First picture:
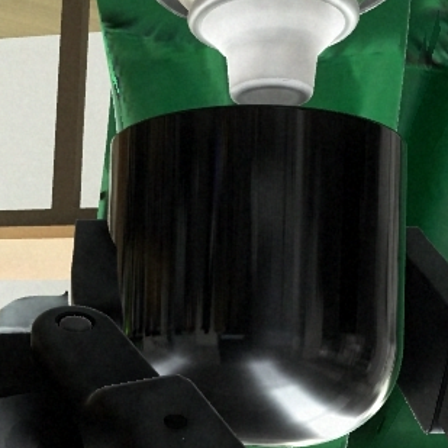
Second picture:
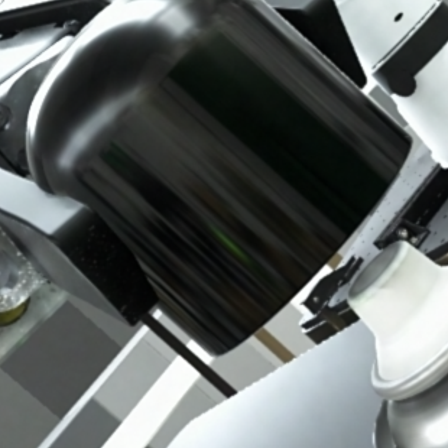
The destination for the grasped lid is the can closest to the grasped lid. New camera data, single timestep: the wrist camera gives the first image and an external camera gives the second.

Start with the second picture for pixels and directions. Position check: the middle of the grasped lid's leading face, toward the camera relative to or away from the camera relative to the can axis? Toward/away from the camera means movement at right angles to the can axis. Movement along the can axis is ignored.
Away
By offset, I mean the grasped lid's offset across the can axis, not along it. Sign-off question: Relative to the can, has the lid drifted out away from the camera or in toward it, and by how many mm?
Out away from the camera, 1.6 mm
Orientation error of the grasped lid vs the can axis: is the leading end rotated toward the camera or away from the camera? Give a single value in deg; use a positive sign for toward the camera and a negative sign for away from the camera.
-0.2
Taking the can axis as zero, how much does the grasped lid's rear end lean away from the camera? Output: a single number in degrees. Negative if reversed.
-0.2
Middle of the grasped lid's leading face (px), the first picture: (255, 152)
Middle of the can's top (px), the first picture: (271, 98)
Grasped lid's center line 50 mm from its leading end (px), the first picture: (248, 427)
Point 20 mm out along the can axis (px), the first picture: (269, 201)
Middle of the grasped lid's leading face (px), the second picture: (310, 243)
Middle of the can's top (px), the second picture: (373, 269)
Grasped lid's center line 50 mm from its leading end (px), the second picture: (102, 53)
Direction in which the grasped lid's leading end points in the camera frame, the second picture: [0.73, 0.68, 0.11]
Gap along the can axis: 11.6 mm
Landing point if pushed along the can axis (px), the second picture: (355, 286)
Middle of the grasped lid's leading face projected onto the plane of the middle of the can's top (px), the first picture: (256, 91)
